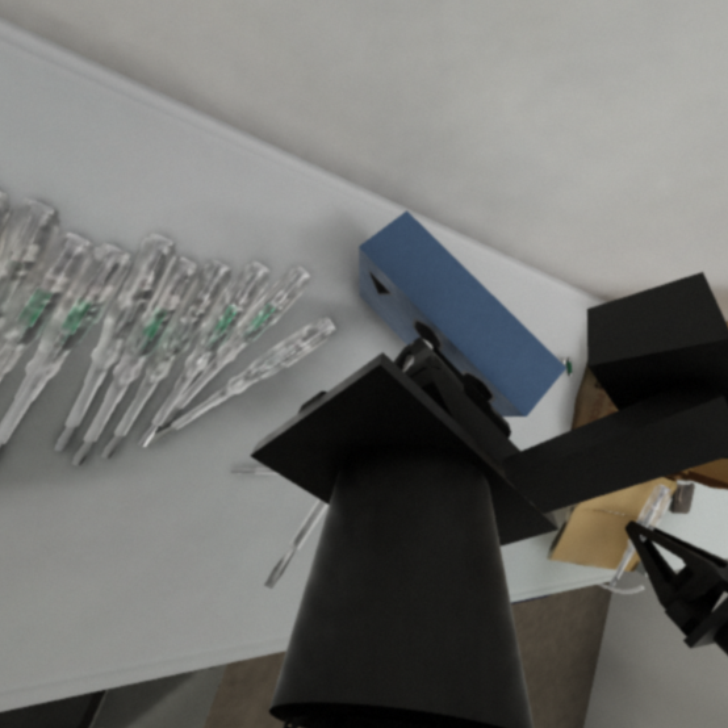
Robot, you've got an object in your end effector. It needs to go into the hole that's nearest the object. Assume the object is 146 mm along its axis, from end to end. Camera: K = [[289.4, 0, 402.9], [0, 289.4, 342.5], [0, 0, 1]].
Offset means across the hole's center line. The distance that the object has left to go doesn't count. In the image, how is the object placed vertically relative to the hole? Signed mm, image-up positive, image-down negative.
-3.1 mm
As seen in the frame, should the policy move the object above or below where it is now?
Above
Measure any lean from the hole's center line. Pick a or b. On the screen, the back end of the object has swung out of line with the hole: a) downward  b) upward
a
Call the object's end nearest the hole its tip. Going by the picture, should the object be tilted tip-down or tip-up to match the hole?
tip-down
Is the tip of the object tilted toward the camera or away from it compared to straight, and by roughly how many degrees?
Away from the camera, 10°
